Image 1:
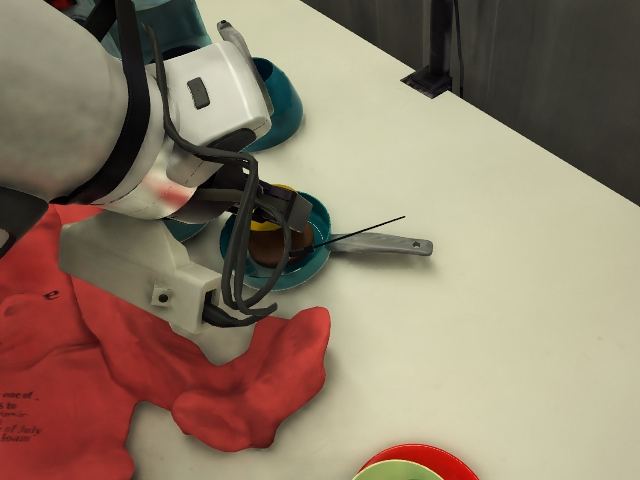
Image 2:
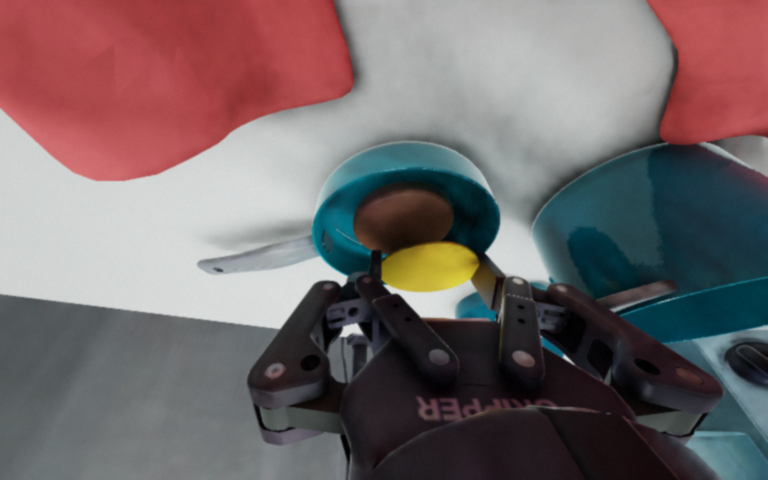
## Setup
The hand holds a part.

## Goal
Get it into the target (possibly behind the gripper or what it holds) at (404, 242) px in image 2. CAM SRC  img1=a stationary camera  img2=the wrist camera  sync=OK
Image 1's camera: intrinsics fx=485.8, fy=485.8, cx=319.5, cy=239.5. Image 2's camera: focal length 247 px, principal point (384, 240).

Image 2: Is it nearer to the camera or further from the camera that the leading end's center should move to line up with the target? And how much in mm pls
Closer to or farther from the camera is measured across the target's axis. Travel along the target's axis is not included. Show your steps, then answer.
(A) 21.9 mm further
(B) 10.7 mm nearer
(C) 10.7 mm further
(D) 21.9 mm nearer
Image 2: leading end at (427, 268), target at (404, 242)
Image 1: leading end at (269, 208), target at (274, 231)
Let g be the gap along the axis, d the offset away from image 2's camera, and s the offset to the right in image 2
s ≈ 12.1 mm
In image 2 it looks 18.9 mm out along the axis: 0.81 g + 0.58 d - 0.03 s = 18.9
In image 1 it looks 2.9 mm across the axis (right is positive): 0.58 d - 0.81 s = 2.9
Solving: g = 8.1 mm, d = 21.9 mm
Answer: D
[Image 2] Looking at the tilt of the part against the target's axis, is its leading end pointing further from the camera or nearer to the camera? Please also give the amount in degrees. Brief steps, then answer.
If it were straight, the part would be seen about 61° from end-on
It's seen about 62° from end-on
Its rear end leans 62 - 61 = 1° further from the camera, so its leading end points nearer to the camera
Answer: 1 deg nearer
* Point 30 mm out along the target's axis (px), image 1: (267, 210)
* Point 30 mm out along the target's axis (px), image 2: (409, 286)
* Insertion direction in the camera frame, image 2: [-0.04, -0.80, 0.60]
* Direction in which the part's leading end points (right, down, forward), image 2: [0.00, -0.81, 0.58]
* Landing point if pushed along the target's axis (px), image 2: (425, 258)
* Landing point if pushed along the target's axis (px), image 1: (271, 213)
